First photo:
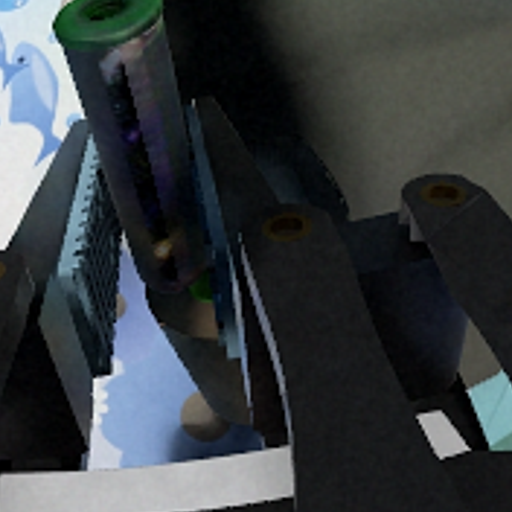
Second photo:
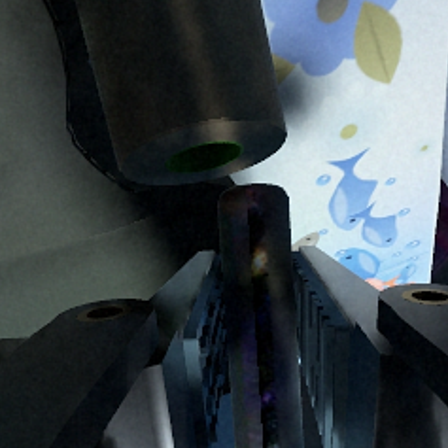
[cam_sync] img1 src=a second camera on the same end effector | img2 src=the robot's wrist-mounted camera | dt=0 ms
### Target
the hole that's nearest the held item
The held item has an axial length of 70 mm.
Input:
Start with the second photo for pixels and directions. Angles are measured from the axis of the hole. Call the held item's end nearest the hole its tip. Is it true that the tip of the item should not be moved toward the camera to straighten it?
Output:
No

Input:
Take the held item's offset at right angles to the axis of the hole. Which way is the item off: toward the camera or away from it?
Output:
Toward the camera, 5 mm.

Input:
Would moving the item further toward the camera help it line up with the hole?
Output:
No

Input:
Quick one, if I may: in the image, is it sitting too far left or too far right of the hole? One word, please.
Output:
right

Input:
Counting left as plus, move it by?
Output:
10 mm

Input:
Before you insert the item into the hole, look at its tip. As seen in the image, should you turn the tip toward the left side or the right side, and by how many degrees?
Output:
The left side, 10 degrees
